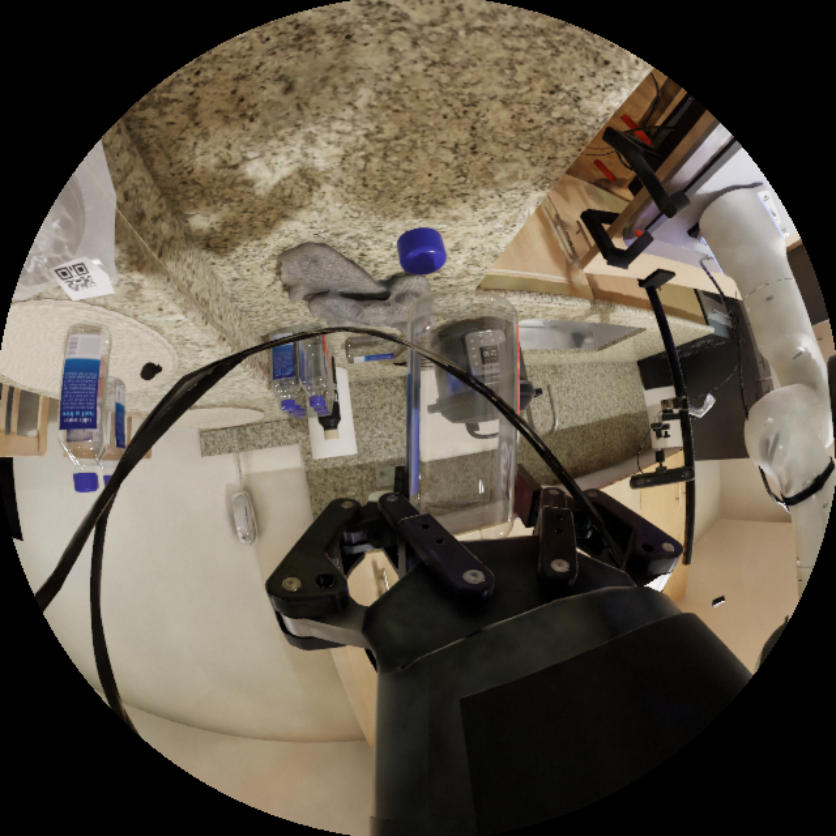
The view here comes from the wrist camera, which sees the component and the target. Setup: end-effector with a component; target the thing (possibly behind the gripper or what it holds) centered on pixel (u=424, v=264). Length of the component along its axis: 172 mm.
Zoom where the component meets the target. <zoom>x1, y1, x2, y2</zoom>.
<zoom>330, 210, 610, 490</zoom>
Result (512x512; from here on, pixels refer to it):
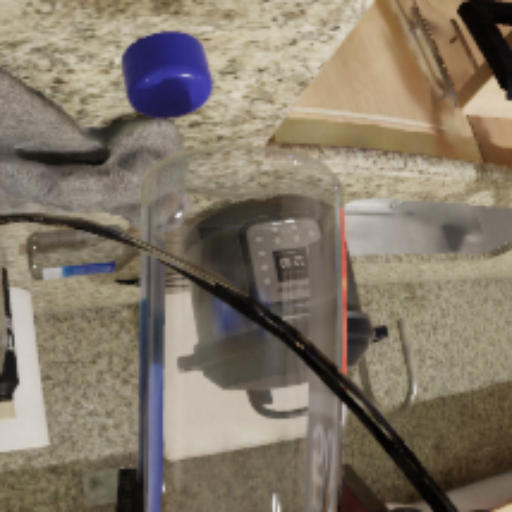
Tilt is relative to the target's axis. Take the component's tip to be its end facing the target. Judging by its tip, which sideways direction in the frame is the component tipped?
Right
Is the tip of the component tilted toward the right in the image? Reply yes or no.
yes
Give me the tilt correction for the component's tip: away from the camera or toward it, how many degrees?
Away from the camera, 5°
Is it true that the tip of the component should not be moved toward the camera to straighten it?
Yes
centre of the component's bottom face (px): (239,172)
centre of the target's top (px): (172,100)
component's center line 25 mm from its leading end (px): (240,246)
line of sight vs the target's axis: 55 deg
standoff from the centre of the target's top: 34.0 mm
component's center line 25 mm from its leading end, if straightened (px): (255,243)
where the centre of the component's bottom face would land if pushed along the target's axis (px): (219,90)
